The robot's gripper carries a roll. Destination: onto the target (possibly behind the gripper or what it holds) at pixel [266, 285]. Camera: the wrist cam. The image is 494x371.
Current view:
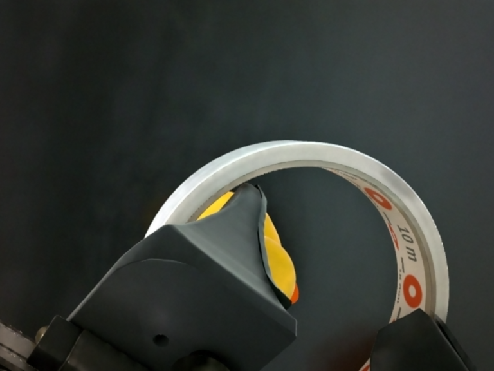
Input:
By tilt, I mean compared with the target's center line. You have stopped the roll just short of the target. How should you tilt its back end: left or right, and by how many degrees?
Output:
Right, 2°

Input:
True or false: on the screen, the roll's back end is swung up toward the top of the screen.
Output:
False

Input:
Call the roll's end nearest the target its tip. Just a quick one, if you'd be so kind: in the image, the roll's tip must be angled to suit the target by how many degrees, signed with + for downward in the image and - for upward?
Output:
+3°

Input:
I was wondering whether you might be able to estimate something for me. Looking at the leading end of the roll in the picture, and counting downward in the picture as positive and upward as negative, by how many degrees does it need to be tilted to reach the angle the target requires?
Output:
+3°

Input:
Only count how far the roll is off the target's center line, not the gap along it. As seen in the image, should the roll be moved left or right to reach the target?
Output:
Left

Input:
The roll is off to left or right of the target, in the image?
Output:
Right
